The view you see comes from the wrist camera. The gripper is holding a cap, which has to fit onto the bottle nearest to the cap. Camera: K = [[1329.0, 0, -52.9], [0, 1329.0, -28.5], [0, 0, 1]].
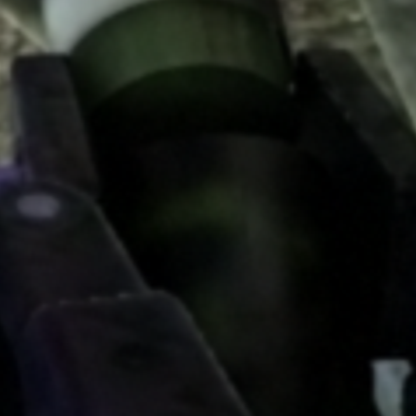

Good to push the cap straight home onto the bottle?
No. Tilt the cap's tail end 3.4° to the right and 12.2° toward the viewer, pivoting on its leading end. Then push it straight on.
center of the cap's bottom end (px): (199, 201)
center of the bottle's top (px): (188, 145)
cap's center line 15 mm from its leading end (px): (217, 323)
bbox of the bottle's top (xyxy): [76, 63, 301, 218]
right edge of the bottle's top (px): (301, 123)
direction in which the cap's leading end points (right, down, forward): [-0.02, -0.79, 0.61]
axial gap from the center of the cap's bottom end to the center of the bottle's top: 9.1 mm
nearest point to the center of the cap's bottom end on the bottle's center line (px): (201, 202)
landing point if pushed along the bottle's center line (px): (186, 144)
